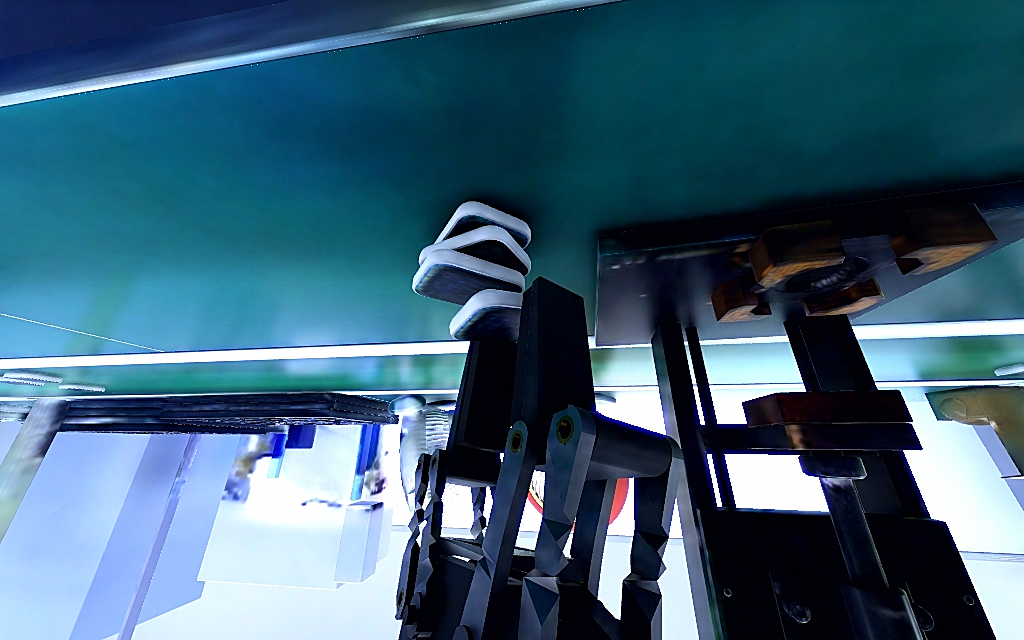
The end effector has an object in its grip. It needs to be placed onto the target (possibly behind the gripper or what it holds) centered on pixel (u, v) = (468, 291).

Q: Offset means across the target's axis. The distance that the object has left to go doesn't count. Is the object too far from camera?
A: No

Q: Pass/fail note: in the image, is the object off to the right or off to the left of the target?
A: Off to the right

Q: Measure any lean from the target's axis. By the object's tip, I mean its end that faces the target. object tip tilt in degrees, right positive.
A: -10

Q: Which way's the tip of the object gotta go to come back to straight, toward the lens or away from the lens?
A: Toward

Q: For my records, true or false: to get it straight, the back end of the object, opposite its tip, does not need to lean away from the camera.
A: False
